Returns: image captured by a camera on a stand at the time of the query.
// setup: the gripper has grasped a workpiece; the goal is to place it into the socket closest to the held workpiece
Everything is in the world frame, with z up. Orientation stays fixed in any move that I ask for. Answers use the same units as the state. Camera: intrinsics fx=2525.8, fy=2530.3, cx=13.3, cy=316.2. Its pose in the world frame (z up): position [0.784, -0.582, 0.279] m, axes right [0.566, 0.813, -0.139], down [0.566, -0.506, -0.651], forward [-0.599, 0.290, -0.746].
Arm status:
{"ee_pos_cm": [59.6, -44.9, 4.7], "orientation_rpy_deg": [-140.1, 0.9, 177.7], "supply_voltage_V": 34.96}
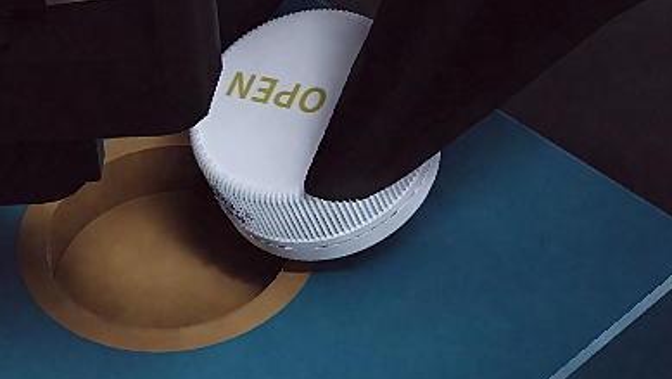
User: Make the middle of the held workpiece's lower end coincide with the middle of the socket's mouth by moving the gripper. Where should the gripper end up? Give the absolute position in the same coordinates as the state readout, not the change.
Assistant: [58.5, -46.9, 3.9]

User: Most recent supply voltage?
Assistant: 34.96 V
